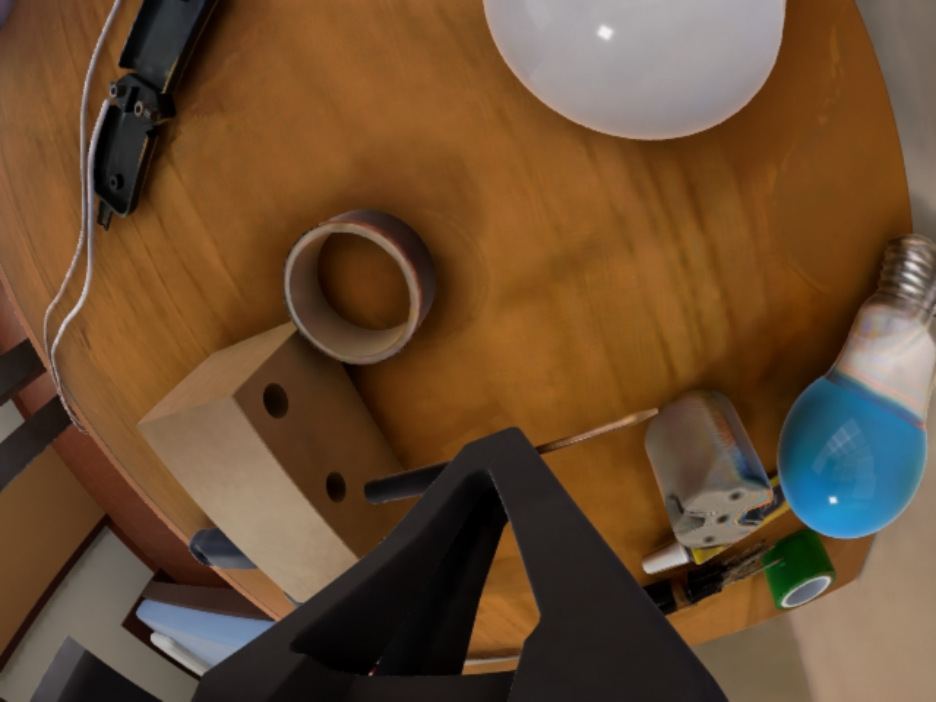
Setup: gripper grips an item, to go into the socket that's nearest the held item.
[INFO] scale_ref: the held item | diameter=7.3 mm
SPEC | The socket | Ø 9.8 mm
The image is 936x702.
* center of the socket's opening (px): (336, 487)
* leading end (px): (371, 492)
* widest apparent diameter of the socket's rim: 32 px
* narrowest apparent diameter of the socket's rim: 19 px
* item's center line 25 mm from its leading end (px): (440, 476)
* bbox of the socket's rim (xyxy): [326, 471, 345, 503]
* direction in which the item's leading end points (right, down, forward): [-0.82, 0.35, 0.44]
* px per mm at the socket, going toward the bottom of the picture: 3.2
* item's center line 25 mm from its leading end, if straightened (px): (451, 482)
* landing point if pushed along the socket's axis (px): (333, 495)
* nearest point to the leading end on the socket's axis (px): (373, 483)
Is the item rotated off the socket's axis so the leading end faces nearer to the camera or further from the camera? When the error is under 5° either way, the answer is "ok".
further
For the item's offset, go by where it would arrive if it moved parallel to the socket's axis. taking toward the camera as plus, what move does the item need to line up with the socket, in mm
-1.9 mm
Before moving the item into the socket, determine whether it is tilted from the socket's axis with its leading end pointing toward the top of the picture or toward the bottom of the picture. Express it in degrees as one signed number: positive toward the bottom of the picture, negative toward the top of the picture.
4
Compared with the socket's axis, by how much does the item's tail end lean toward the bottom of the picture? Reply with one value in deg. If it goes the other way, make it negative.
-4
